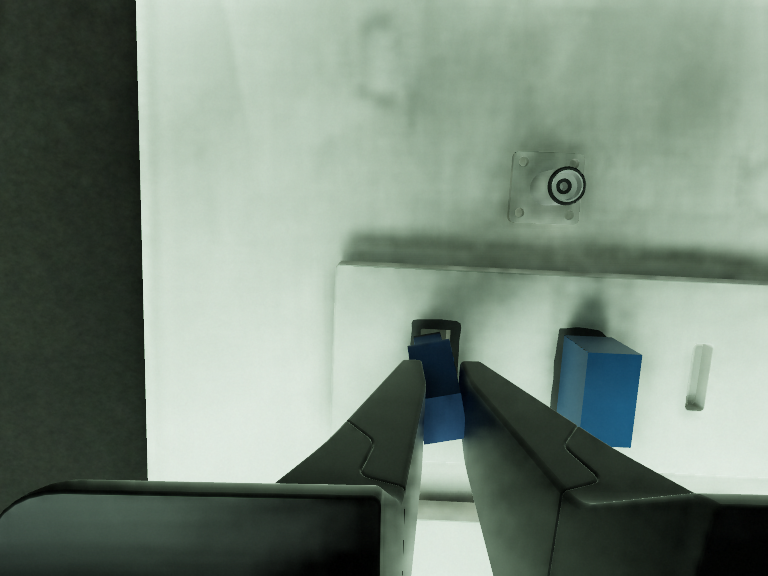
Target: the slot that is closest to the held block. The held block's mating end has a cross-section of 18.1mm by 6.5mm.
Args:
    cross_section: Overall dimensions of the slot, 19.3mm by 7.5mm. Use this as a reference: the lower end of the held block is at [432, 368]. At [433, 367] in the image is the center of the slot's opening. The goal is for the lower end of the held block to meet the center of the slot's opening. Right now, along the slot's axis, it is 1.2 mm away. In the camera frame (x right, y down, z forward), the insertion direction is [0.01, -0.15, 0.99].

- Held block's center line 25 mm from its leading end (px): [441, 417]
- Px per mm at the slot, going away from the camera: 3.9
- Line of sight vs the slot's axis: 18°
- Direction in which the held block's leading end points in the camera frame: [0.02, -0.23, 0.97]
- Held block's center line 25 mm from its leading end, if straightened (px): [443, 408]
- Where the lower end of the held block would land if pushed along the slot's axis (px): [432, 367]

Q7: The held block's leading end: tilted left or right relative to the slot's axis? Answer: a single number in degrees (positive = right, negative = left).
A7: 2

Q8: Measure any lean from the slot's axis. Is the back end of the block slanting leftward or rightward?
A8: It slants leftward.

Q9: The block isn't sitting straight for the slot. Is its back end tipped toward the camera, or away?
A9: Away

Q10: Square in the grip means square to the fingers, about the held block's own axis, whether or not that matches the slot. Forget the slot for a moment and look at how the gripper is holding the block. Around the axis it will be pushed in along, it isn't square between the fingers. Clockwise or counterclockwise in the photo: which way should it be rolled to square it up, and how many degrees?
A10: clockwise, 11 degrees

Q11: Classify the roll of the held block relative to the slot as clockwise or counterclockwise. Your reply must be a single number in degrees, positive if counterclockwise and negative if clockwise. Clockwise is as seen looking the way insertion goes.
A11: 14

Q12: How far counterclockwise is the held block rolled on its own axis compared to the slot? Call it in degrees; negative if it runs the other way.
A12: 14
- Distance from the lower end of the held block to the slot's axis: 0.3 mm
